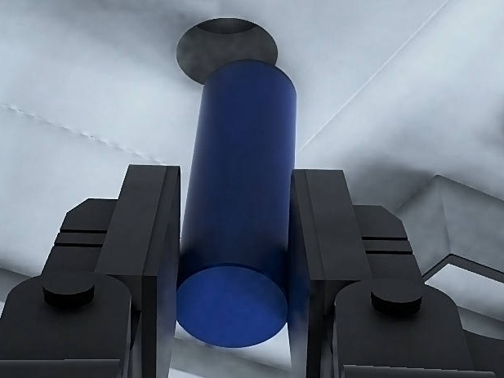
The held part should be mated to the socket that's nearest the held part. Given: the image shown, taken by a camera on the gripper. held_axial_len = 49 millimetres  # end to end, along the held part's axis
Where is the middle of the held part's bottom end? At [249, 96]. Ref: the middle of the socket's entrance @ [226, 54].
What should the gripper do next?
Swing the held part's tail end 4° right and 12° away from the camera, pivoting on its leading end. Shift the held part 3.6 mm left and 5.2 mm toward the camera. Then push it straight in.
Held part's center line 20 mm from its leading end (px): [242, 171]
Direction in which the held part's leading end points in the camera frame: [0.04, -0.57, 0.82]
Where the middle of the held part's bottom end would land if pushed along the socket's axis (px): [248, 75]
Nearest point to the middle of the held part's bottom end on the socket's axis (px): [227, 76]
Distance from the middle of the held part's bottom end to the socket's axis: 6.3 mm
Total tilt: 13°
